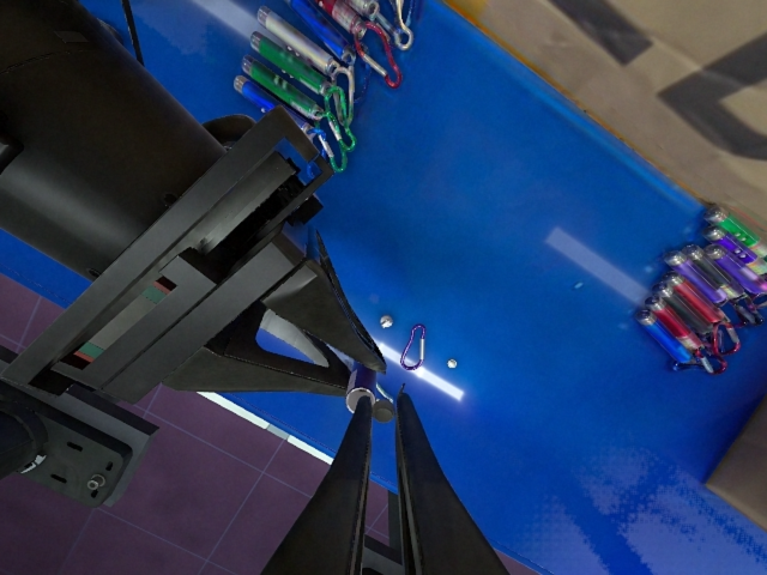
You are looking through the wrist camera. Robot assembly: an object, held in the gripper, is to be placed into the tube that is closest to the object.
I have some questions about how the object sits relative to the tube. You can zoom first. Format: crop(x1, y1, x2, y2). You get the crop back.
crop(320, 350, 460, 490)
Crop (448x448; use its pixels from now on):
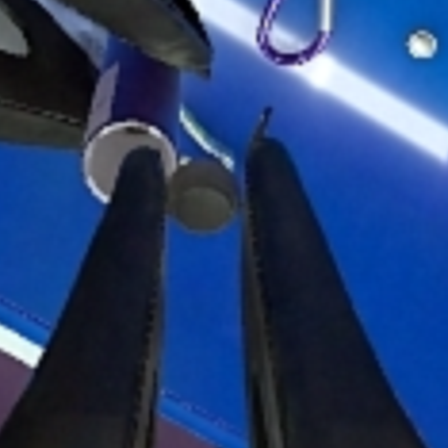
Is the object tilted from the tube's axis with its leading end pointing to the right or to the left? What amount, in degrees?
0 deg
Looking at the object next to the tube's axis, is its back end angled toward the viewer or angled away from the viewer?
Away
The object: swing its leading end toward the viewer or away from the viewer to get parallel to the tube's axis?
Away
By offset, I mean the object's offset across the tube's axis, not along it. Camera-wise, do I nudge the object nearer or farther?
farther
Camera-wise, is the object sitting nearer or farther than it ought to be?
nearer
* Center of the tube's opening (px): (130, 164)
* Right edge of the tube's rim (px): (171, 167)
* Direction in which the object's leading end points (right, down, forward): [0.01, -0.31, 0.95]
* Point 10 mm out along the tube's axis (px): (123, 214)
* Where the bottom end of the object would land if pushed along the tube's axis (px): (202, 147)
